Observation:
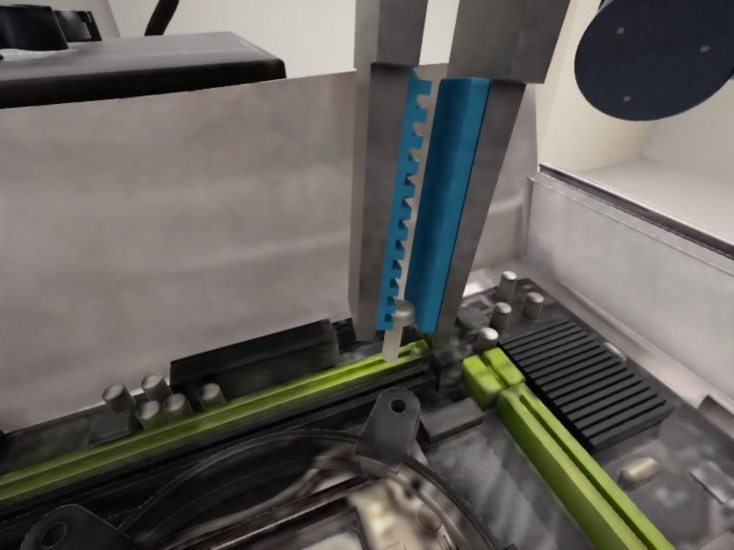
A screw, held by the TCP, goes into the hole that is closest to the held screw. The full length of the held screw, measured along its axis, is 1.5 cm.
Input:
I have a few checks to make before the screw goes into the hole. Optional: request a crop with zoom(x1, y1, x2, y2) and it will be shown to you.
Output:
zoom(280, 250, 470, 440)
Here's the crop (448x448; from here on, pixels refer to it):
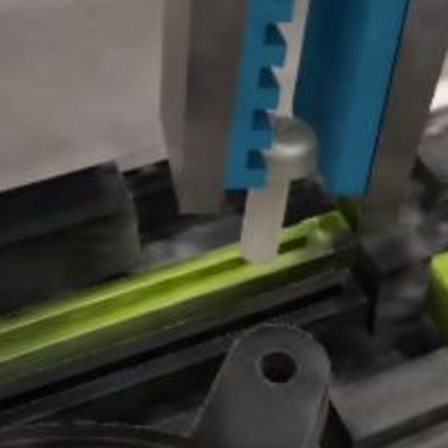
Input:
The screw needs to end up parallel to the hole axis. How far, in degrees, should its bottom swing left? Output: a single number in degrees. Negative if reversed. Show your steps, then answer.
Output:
Bottom at (257, 255)
10 mm back along its center line: (270, 174)
If it were straight, that would be at (257, 185)
The difference has a component of 12.6 px right
At about 10.36 px/mm, that's 12.6 / 10.36 = 1.2 mm
Its upper end leans asin(1.2 / 10) = 7° that way, so its bottom points left
Answer: -7
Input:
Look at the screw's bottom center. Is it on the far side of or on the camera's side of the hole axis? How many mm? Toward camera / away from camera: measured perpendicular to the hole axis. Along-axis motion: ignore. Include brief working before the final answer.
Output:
Bottom at (257, 255), hole at (278, 366)
Gap along the axis ≈ 17.2 mm
Pushed straight in, it lands at (256, 355)
Its miss has a component of 9.9 px away from the camera
Scale that way ≈ 7.67 px/mm
Offset = 9.9 / 7.67 = 1.3 mm
Answer: Far side, 1.3 mm
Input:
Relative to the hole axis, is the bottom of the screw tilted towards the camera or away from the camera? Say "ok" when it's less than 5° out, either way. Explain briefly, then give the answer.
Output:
Bottom at (257, 255)
10 mm back along its center line: (270, 174)
If it were straight, that would be at (257, 185)
The difference has a component of 12.8 px away from the camera
At about 7.3 px/mm, that's 12.8 / 7.3 = 1.8 mm
Its upper end leans asin(1.8 / 10) = 10° that way, so its bottom points towards the camera
Answer: Towards
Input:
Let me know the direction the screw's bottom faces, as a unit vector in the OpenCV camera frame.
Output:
[-0.11, 0.89, 0.45]
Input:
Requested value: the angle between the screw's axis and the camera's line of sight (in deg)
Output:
51°
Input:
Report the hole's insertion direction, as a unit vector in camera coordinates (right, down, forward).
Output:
[0.03, 0.80, 0.60]
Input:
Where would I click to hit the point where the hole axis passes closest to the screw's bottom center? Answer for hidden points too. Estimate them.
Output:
(281, 266)
